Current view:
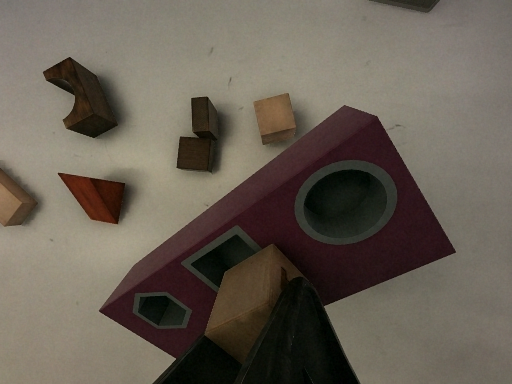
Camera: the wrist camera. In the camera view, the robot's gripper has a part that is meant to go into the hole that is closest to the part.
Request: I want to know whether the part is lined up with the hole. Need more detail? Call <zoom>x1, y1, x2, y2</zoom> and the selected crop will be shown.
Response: <zoom>110, 124, 370, 384</zoom>
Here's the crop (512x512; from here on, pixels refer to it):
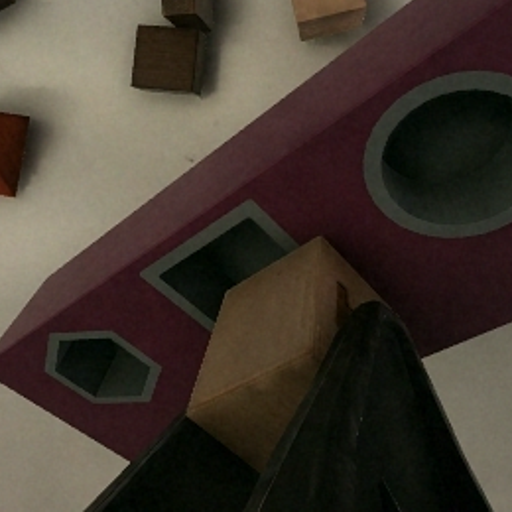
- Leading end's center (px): (311, 302)
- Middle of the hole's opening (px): (245, 286)
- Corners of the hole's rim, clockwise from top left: (157, 276), (249, 216), (334, 297), (242, 344)
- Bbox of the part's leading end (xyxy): [225, 232, 399, 361]
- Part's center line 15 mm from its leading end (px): (306, 358)
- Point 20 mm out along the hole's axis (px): (228, 363)
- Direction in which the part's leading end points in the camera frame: [0.12, -0.42, 0.90]
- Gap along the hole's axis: 1.6 mm
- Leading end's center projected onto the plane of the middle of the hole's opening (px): (311, 297)
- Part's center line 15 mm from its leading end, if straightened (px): (308, 360)
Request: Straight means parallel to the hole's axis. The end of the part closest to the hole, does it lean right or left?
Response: It leans right.
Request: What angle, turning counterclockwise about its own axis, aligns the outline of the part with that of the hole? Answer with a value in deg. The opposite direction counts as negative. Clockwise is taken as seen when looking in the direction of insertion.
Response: -1
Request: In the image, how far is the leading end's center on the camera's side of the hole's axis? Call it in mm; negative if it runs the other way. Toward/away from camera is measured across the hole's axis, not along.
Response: -0.5
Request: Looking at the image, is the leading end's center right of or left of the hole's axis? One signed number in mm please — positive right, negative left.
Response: +16.5
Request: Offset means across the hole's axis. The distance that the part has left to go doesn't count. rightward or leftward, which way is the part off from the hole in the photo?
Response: rightward
